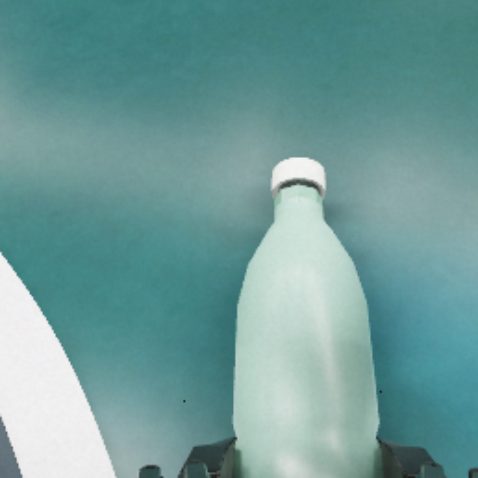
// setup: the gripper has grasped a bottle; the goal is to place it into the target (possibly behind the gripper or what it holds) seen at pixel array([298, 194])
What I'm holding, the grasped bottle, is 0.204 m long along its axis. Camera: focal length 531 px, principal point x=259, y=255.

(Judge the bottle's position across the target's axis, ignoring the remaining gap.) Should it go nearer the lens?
No

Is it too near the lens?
Yes

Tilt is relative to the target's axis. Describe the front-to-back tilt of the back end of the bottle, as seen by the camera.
Leaning toward the camera

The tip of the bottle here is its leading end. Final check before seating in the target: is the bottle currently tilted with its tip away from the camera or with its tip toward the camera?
It is tilted with its tip 2.1° away from the camera.
